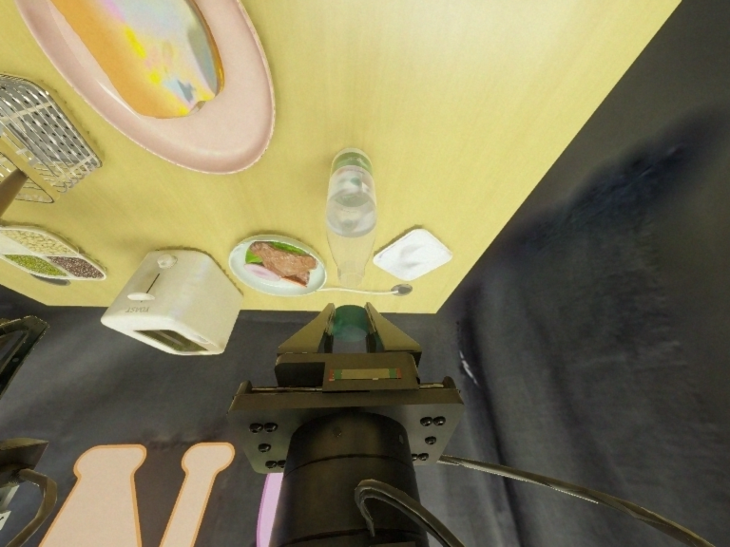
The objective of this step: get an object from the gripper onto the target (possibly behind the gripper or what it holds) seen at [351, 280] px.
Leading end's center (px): (350, 314)
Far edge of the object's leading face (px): (350, 323)
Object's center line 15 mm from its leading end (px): (350, 330)
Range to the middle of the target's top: 20.1 cm
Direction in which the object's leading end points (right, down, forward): [-0.02, -0.75, 0.66]
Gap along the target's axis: 32.5 mm
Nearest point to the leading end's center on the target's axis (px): (350, 311)
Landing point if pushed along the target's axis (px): (350, 283)
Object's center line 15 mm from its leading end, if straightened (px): (350, 331)
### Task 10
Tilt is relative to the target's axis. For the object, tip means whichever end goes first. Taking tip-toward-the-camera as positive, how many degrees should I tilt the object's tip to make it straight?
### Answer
4 degrees
